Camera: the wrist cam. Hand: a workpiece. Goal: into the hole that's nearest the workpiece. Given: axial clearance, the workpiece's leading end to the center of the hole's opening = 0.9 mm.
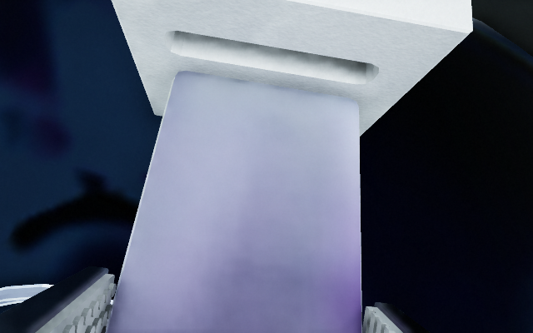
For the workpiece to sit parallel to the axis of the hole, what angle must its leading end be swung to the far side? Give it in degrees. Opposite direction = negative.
-10.7
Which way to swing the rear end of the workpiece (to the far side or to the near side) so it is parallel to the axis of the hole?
Far side
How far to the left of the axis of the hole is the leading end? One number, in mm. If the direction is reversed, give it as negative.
0.5
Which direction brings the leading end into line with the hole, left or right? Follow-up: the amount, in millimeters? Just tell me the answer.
Right, 0.5 mm
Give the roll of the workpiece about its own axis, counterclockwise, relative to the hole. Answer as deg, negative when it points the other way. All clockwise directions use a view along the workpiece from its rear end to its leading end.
0.4
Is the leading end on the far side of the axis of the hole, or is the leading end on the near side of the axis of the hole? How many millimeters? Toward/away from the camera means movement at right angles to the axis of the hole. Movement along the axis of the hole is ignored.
Far side, 18.2 mm
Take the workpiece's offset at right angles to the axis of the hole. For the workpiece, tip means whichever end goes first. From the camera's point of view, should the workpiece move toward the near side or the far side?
Toward the near side.
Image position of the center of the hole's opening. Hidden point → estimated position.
[273, 59]
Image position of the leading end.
[268, 90]
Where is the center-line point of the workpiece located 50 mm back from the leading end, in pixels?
[251, 230]
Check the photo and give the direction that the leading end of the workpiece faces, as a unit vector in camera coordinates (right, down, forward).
[0.10, -0.89, 0.45]
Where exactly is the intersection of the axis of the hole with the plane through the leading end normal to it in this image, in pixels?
[272, 62]
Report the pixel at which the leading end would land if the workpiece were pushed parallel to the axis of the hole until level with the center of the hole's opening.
[268, 88]
